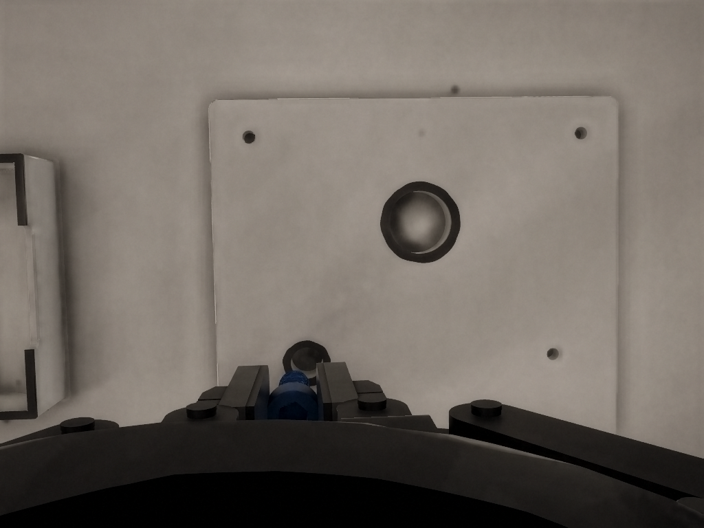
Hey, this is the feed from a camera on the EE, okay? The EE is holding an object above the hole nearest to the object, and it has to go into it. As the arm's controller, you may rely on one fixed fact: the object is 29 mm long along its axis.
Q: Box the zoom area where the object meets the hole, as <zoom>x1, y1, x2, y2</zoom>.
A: <zoom>250, 330, 380, 460</zoom>
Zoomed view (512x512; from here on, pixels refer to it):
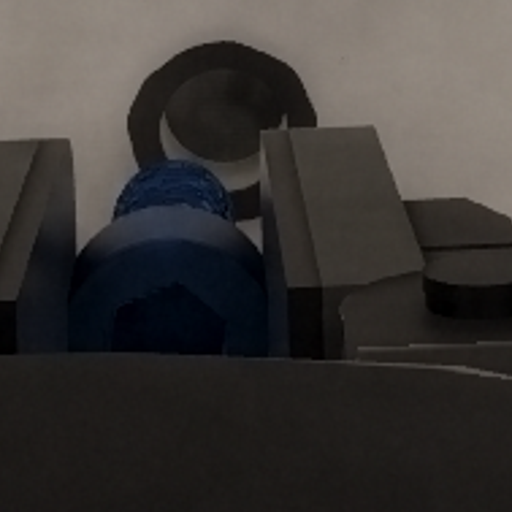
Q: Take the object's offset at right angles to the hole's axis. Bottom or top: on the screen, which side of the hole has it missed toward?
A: bottom
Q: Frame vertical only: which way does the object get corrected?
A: Toward the top
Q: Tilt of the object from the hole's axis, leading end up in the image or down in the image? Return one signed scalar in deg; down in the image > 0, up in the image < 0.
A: -1
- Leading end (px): (174, 218)
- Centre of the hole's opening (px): (223, 131)
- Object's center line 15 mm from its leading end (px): (172, 281)
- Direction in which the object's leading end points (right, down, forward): [-0.08, -0.07, 0.99]
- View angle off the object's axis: 15°
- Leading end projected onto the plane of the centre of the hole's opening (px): (176, 201)
